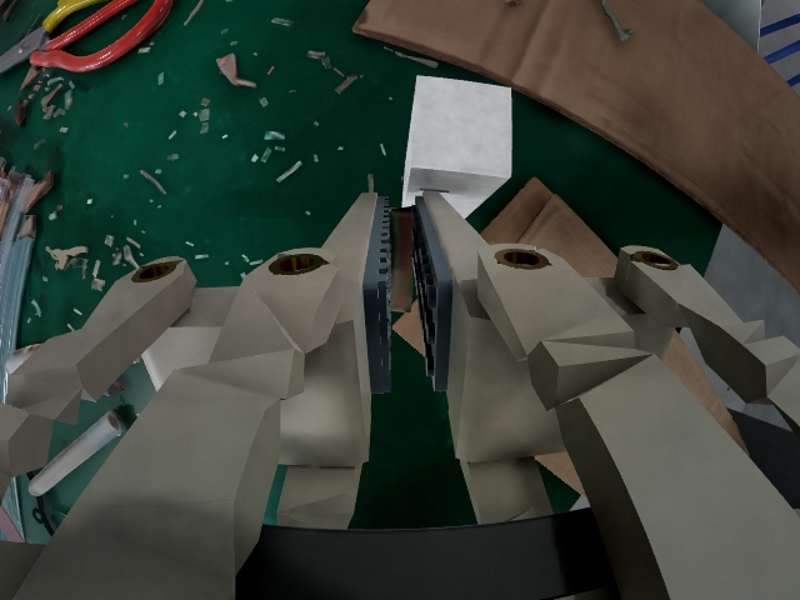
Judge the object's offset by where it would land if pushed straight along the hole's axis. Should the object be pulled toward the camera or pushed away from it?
pushed
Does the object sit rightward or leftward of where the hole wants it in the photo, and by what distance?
Leftward, 7.8 mm
